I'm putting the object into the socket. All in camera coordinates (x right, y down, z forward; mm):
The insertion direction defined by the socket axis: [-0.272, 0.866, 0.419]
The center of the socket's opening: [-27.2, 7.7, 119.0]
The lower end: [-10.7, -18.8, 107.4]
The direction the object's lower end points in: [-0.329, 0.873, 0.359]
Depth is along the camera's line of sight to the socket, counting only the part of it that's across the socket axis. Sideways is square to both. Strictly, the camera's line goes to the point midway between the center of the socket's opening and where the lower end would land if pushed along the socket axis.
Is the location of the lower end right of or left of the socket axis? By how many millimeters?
8.0 mm right

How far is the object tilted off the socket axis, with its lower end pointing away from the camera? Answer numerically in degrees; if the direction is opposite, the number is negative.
-3

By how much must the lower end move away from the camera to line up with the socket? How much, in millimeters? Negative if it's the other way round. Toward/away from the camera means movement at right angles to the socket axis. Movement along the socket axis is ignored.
-0.7

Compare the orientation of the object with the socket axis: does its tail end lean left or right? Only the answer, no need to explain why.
right
